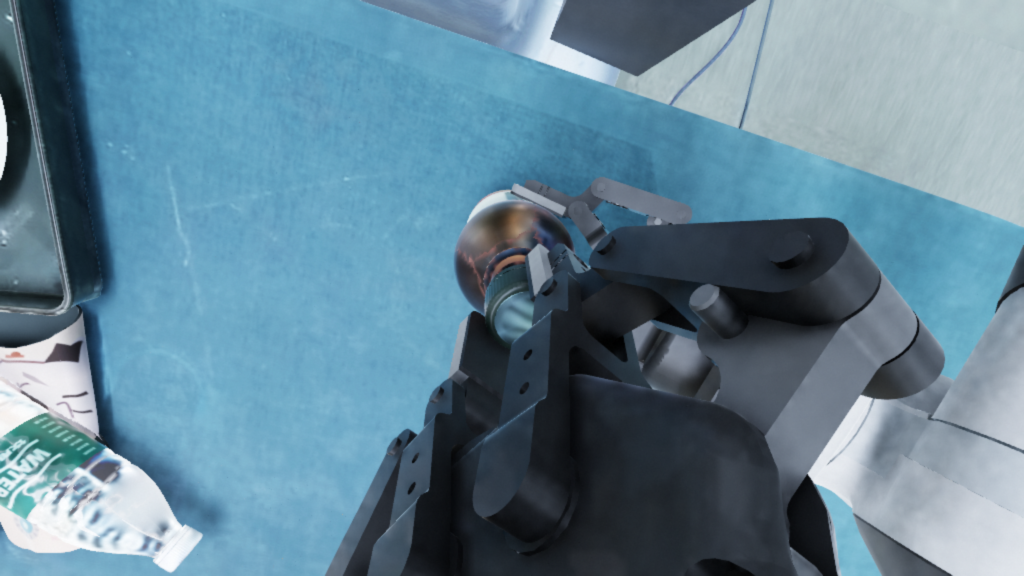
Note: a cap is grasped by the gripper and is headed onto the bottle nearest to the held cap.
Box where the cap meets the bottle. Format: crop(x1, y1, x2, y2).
crop(450, 230, 580, 360)
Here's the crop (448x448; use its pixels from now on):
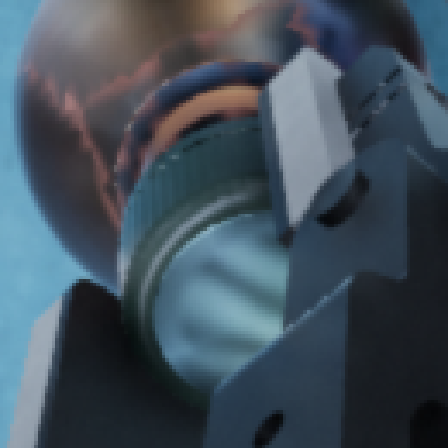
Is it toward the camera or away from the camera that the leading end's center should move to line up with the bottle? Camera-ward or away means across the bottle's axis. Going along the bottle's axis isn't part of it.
away
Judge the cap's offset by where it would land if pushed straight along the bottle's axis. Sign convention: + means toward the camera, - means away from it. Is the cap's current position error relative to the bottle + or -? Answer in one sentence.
The error is +.
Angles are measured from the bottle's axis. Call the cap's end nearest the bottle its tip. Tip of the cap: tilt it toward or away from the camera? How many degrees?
Away, 14.1°
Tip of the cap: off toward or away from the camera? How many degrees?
Toward, 14.1°
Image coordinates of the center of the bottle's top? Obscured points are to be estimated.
(244, 209)
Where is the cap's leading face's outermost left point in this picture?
(123, 262)
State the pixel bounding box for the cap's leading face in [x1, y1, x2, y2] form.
[120, 115, 380, 341]
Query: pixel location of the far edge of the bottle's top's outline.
(265, 304)
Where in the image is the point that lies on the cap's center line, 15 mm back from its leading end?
(267, 307)
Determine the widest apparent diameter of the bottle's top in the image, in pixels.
206 px
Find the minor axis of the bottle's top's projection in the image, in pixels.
197 px
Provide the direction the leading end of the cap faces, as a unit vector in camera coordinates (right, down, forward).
[-0.09, -0.48, 0.87]
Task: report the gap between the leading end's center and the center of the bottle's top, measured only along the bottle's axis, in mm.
19.9 mm
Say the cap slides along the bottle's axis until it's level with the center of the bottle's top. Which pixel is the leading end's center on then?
(240, 187)
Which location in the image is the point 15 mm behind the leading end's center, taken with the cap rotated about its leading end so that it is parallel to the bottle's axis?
(261, 275)
